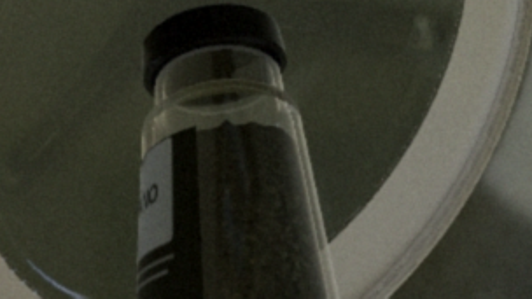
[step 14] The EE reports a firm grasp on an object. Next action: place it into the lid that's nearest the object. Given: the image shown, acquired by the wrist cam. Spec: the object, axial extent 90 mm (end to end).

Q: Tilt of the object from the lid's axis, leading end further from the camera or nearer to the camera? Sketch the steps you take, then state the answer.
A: If it were straight, the object would be seen about 64° from end-on
It's seen about 57° from end-on
Its tail end leans 64 - 57 = 7° nearer to the camera, so its leading end points further from the camera
Answer: Further
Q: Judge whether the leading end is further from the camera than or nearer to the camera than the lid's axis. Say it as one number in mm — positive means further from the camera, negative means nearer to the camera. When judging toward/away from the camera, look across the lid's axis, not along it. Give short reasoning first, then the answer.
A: Leading end at (219, 83), lid at (217, 75)
Gap along the axis ≈ 3.9 mm
Pushed straight in, it lands at (217, 71)
Its miss has a component of 3.7 px nearer to the camera
Scale that way ≈ 1.52 px/mm
Offset = 3.7 / 1.52 = 2.4 mm
Answer: -2.4
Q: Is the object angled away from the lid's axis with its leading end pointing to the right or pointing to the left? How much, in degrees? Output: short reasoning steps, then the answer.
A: Leading end at (219, 83)
50 mm back along its center line: (235, 269)
If it were straight, that would be at (248, 271)
The difference has a component of 12.1 px to the left
At about 4.34 px/mm, that's 12.1 / 4.34 = 2.8 mm
Its tail end leans asin(2.8 / 50) = 3° that way, so its leading end points to the right
Answer: Right, 3°
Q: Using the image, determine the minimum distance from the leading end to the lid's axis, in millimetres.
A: 2.4 mm
